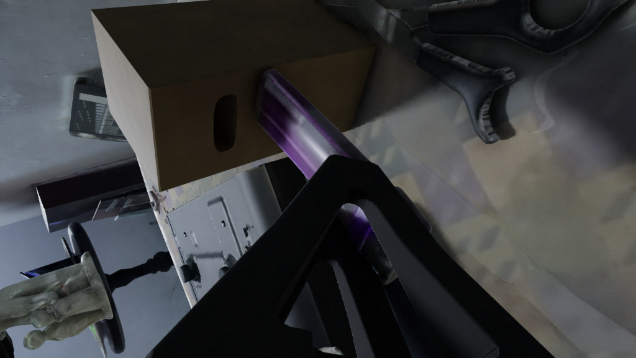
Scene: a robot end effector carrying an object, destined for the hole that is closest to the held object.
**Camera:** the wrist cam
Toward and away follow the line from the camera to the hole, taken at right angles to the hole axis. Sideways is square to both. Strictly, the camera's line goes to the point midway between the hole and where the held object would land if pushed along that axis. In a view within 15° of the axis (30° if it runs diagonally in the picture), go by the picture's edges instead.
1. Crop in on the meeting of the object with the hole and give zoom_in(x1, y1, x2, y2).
zoom_in(160, 0, 390, 230)
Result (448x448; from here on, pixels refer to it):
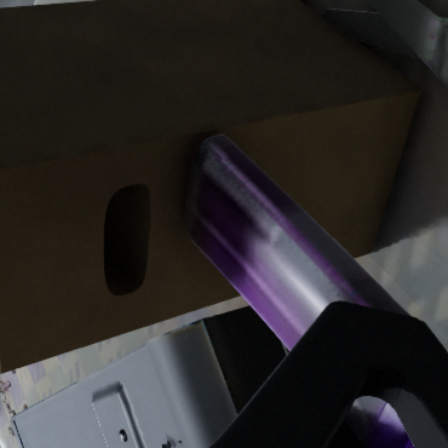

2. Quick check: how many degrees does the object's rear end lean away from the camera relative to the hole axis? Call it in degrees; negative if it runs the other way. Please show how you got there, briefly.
Leading end at (203, 188)
30 mm back along its center line: (299, 294)
If it were straight, that would be at (300, 286)
The difference has a component of 5.6 px away from the camera
At about 3.38 px/mm, that's 5.6 / 3.38 = 1.7 mm
Its rear end leans asin(1.7 / 30) = 3° that way, so its leading end points toward the camera
=> +3

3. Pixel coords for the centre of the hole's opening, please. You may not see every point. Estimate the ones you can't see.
(126, 243)

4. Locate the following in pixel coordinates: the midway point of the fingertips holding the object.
(351, 371)

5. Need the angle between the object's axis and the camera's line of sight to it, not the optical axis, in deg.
50°

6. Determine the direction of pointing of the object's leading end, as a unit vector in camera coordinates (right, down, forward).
[-0.59, -0.67, 0.45]

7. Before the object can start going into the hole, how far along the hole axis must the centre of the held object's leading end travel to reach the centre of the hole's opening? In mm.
1.6 mm

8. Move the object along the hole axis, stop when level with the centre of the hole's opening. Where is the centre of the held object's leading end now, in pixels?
(199, 183)
